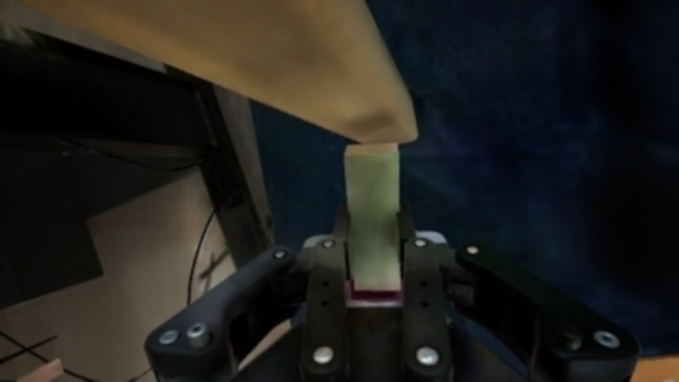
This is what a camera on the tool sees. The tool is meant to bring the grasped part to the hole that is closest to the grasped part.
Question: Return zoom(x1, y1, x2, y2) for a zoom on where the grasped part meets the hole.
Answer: zoom(290, 80, 510, 300)
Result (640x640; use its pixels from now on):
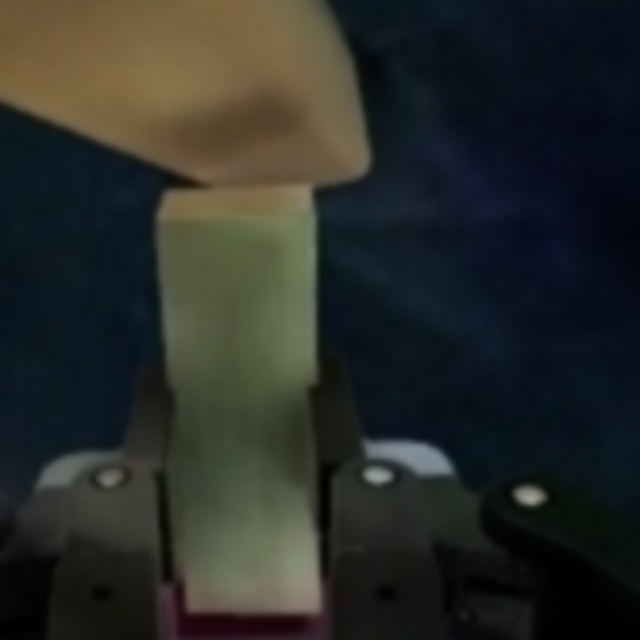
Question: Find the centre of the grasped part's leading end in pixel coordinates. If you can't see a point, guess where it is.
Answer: x=254, y=587
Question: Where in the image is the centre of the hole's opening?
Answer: x=240, y=607
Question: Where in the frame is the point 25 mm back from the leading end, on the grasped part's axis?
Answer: x=248, y=473
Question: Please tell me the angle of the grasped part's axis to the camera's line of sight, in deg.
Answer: 51
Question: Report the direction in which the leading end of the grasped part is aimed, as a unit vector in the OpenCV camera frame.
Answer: [0.08, 0.91, 0.41]
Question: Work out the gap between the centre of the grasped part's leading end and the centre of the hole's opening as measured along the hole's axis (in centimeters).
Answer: 0.2
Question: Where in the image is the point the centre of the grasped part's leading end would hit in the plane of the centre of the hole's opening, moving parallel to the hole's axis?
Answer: x=254, y=597
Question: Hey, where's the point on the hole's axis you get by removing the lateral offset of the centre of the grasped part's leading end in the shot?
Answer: x=239, y=597
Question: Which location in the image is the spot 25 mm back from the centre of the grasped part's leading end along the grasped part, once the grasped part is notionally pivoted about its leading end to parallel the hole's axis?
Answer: x=248, y=474
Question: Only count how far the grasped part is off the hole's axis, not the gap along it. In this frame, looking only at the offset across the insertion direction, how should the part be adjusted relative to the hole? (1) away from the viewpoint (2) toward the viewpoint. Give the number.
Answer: 2
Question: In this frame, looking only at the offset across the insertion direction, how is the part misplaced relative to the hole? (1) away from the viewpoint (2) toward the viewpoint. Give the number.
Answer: 1
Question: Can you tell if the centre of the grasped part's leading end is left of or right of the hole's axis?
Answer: right
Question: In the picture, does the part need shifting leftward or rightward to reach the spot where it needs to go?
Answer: It needs shifting leftward.
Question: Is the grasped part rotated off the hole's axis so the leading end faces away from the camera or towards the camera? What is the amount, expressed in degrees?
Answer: 0 degrees
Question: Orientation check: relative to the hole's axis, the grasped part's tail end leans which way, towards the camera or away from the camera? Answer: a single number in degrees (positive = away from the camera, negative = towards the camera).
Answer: 0
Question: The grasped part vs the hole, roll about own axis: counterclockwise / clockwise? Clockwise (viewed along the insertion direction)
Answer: clockwise
